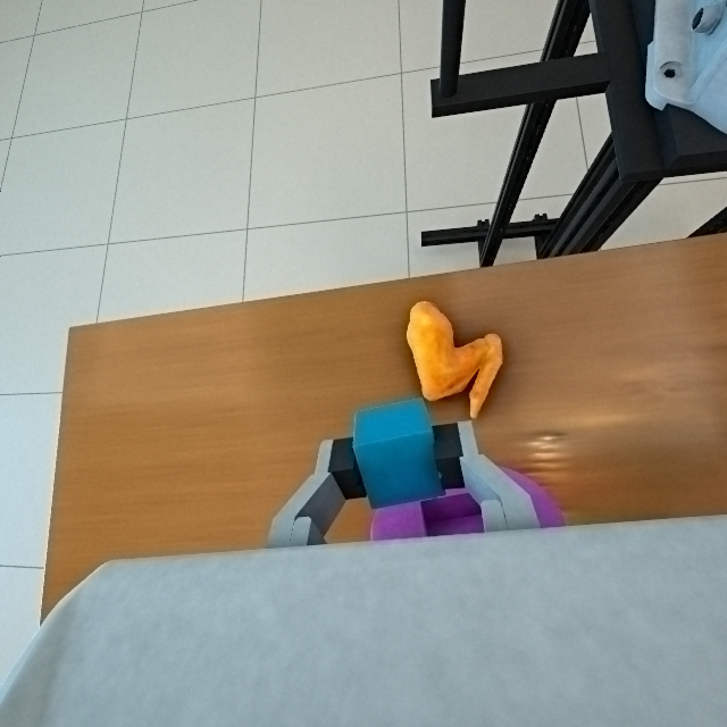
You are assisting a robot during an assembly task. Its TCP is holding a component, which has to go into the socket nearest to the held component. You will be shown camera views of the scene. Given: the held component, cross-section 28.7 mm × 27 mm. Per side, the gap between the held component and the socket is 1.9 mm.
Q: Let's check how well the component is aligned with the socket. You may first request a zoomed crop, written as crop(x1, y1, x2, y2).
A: crop(300, 350, 610, 660)
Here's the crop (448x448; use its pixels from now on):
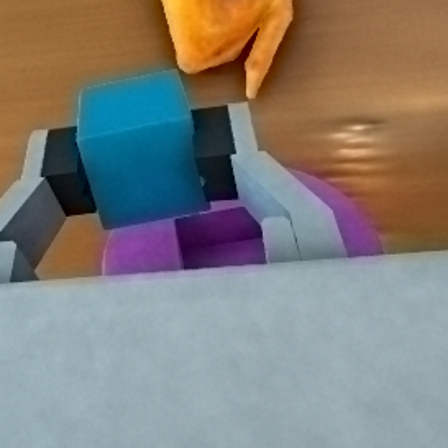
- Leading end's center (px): [152, 188]
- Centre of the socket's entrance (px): [232, 245]
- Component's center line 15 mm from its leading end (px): [141, 144]
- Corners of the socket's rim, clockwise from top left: [173, 218], [272, 201], [305, 278], [185, 297]
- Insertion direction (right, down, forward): [0.24, 0.91, 0.34]
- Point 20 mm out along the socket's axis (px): [221, 191]
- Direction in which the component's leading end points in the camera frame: [0.24, 0.91, 0.32]
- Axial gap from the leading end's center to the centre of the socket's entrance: 26.9 mm
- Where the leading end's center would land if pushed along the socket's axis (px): [171, 261]

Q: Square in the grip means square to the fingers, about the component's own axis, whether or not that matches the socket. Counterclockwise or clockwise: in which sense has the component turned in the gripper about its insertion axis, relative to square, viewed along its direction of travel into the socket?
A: Counterclockwise

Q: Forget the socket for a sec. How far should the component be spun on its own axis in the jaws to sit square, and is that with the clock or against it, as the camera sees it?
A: 7.5 degrees with the clock

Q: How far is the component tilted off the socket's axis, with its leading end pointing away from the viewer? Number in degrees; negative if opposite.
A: -0.7

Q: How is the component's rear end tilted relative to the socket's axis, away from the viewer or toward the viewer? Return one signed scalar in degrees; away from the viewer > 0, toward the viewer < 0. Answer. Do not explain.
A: +0.7

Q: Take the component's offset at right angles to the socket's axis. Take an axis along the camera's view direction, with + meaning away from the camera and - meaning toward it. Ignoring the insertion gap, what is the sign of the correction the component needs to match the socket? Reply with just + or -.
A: +

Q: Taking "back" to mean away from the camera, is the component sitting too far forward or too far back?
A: too far forward

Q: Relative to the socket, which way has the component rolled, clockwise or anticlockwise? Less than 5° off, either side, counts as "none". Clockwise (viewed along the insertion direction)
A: none
